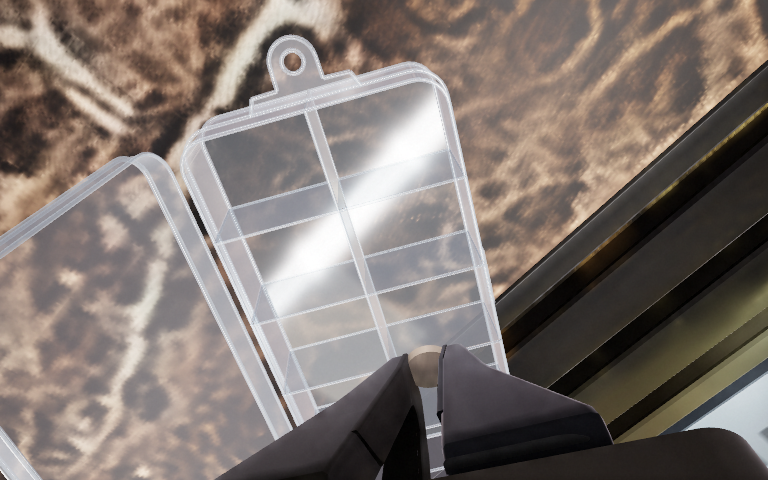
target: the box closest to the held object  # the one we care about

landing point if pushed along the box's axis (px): (423, 336)
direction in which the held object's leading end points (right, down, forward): [-0.04, -0.52, 0.86]
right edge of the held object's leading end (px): (451, 355)
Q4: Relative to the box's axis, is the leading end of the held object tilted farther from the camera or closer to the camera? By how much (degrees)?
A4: 2° closer
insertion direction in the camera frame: [-0.07, -0.47, 0.88]
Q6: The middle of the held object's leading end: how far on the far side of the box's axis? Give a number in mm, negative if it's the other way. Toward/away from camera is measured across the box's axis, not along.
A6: 4.8
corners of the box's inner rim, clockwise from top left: (368, 296), (482, 266), (498, 339), (391, 366)
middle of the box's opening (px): (435, 318)
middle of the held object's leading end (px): (428, 360)
